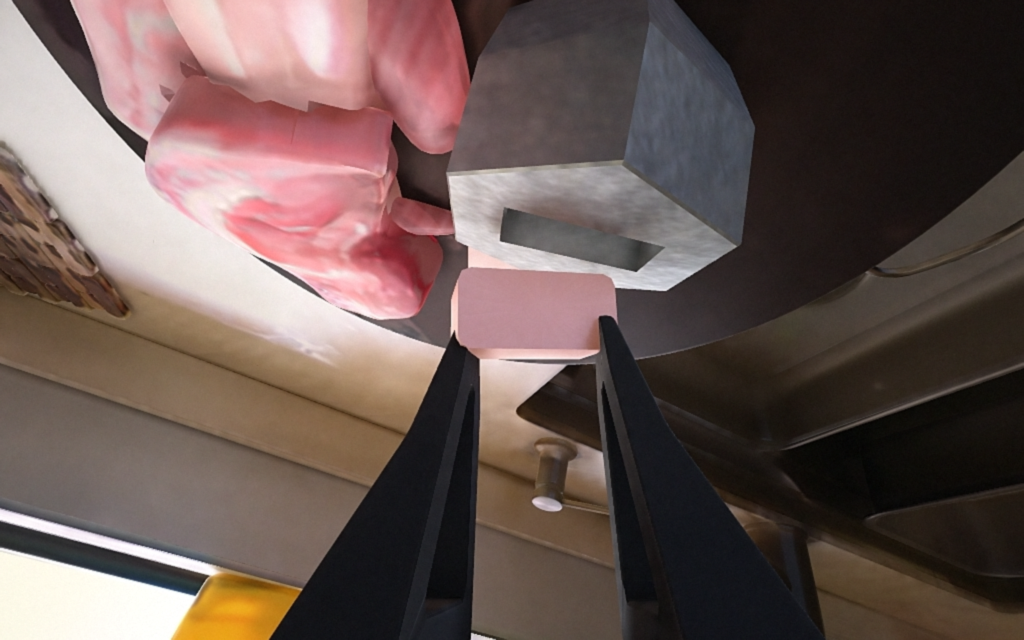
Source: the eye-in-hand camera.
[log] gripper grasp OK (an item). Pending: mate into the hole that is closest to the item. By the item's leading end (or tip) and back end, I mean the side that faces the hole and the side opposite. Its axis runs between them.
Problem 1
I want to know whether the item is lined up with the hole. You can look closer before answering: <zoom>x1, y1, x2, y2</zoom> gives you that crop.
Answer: <zoom>330, 110, 720, 500</zoom>
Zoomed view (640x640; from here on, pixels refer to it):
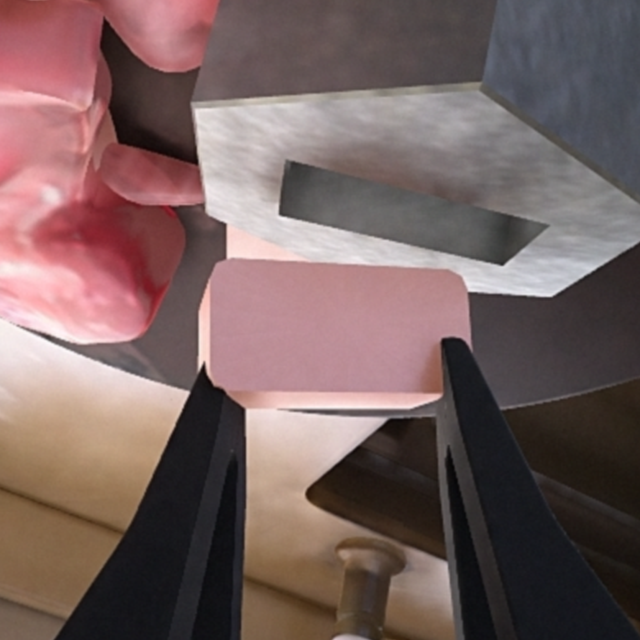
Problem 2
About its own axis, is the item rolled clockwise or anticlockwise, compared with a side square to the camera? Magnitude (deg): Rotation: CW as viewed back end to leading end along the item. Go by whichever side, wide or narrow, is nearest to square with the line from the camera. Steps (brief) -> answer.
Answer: Across its leading end, its midline runs from (207, 278) to (436, 288)
Square to the camera, that would run from (208, 287) to (445, 279)
So it's rolled about 15° clockwise
So: 15° clockwise
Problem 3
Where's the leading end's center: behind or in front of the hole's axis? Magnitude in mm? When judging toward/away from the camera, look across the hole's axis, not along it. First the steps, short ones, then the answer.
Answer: Leading end at (326, 283), hole at (402, 219)
Gap along the axis ≈ 12.1 mm
Pushed straight in, it lands at (341, 213)
Its miss has a component of 7.1 px away from the viewer
Scale that way ≈ 2.48 px/mm
Offset = 7.1 / 2.48 = 2.9 mm
So: 2.9 mm behind
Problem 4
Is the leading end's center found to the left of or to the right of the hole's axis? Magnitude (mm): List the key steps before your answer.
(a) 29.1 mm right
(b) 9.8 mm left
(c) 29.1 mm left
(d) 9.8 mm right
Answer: Leading end at (326, 283), hole at (402, 219)
Gap along the axis ≈ 12.1 mm
Pushed straight in, it lands at (341, 213)
Its miss has a component of 61.1 px to the left
Scale that way ≈ 6.22 px/mm
Offset = 61.1 / 6.22 = 9.8 mm
So: b
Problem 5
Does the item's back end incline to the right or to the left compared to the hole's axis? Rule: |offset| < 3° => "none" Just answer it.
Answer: right
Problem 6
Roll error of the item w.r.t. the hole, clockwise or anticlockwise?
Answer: clockwise
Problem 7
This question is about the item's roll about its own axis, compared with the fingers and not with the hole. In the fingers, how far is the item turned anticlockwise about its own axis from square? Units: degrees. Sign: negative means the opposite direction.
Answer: -17
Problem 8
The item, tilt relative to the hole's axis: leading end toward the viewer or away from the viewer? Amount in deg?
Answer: 1° toward
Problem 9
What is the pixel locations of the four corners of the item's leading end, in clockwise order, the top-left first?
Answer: (213, 256), (463, 268), (413, 304), (201, 296)
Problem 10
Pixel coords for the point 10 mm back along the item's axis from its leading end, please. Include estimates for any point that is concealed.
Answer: (327, 344)
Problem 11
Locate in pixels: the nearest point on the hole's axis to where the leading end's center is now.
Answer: (388, 290)
